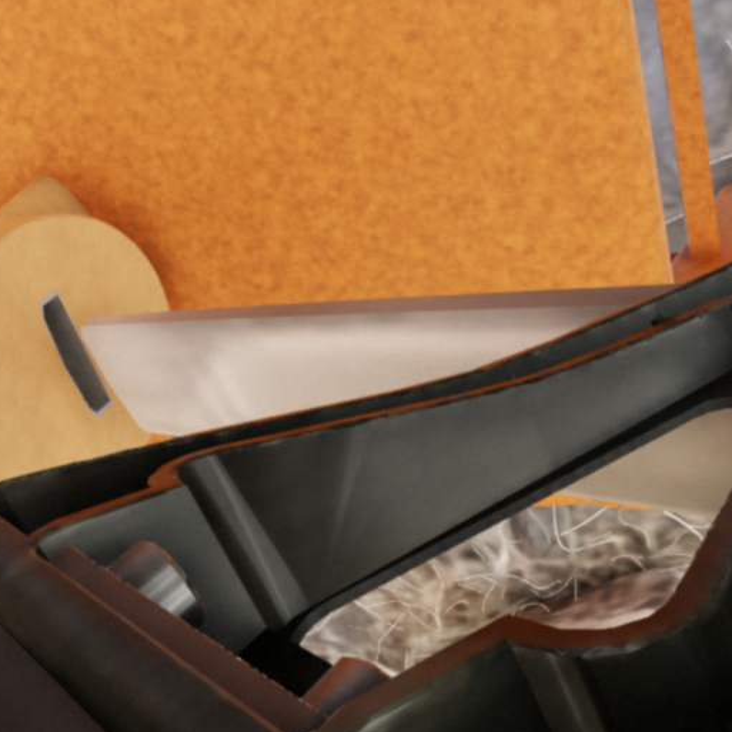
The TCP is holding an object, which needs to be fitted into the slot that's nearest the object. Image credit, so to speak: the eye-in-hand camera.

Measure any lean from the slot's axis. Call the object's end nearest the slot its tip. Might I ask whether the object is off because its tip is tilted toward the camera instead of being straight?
No
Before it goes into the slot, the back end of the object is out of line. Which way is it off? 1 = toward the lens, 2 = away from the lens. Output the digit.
1
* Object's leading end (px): x=117, y=377
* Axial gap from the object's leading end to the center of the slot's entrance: 14.1 mm
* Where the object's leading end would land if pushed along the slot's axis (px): x=73, y=373
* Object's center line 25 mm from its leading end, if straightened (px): x=204, y=383
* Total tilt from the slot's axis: 18°
